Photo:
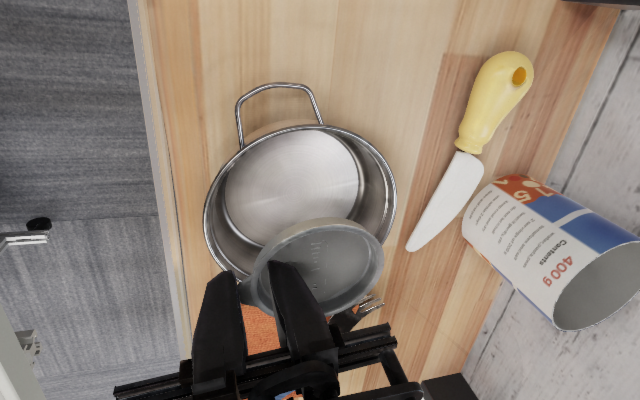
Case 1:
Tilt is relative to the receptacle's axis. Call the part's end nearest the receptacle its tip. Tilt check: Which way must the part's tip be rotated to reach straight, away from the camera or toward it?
The tip must be rotated 7° away from the camera.
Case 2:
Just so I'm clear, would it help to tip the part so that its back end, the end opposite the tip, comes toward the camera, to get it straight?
Yes
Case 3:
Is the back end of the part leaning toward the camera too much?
No
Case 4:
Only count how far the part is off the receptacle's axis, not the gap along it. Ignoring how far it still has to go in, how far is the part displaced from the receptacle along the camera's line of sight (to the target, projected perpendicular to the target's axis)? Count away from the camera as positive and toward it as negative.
+16.1 mm
